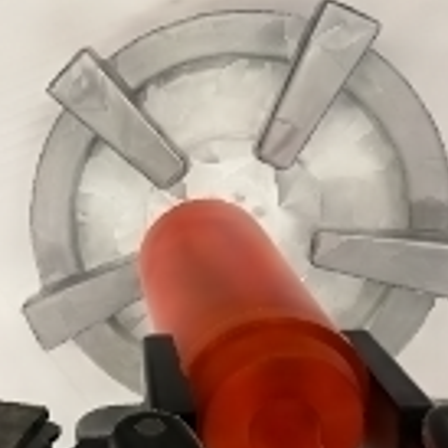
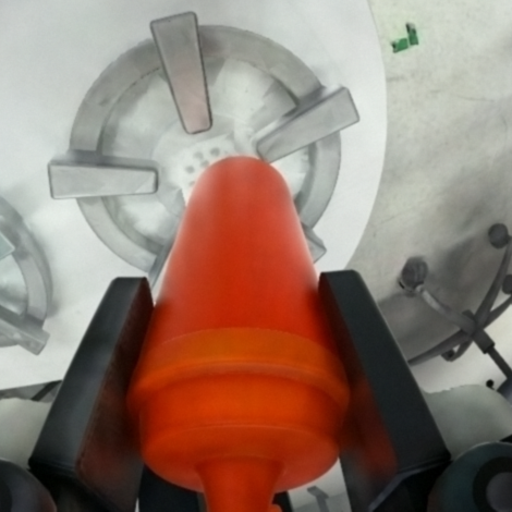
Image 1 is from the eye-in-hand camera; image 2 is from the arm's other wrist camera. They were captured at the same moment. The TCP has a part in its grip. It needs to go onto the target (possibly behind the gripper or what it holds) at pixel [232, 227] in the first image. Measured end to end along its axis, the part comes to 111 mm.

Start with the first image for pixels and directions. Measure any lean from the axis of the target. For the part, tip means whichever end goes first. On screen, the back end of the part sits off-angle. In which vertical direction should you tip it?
Up
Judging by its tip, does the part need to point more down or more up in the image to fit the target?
down
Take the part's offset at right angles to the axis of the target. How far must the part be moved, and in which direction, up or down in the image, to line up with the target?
3 mm up
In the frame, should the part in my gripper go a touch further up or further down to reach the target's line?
up
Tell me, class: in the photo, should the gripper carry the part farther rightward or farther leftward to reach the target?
It should carry it farther rightward.
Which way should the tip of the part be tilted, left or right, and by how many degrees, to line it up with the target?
Right, 10 degrees
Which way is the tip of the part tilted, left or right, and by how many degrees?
Left, 10 degrees
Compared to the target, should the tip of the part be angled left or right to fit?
Right.
